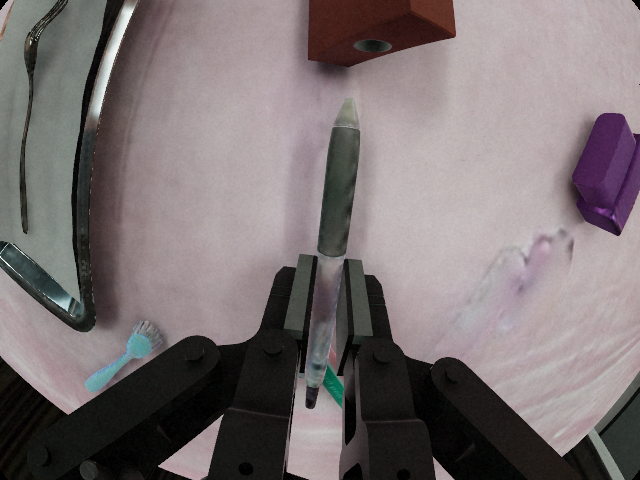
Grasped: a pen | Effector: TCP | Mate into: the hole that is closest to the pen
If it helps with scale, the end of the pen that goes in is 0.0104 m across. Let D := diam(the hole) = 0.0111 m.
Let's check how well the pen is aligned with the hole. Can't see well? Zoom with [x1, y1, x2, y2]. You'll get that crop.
[220, 10, 430, 220]
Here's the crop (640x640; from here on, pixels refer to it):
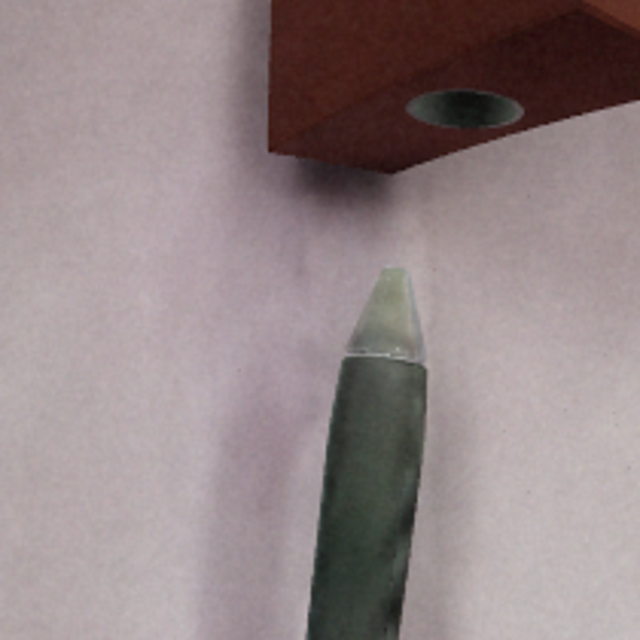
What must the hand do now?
Tilt the pen's rear end 5 deg to the right, pivoting on its leading end. Move the pen 7 mm to the right. Then slide it straight in.
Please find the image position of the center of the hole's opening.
[464, 110]
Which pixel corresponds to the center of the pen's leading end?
[395, 268]
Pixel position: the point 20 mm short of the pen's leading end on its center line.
[375, 449]
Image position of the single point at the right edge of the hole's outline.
[516, 113]
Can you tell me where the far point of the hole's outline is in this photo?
[463, 126]
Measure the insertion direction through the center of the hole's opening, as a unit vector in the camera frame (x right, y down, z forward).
[0.01, -0.94, -0.34]
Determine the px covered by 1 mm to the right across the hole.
9.3
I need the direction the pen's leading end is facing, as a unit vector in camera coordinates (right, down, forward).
[0.10, -0.94, -0.33]
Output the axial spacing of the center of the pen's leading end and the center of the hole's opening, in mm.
19
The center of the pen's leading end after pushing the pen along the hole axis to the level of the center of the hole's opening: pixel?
[396, 106]
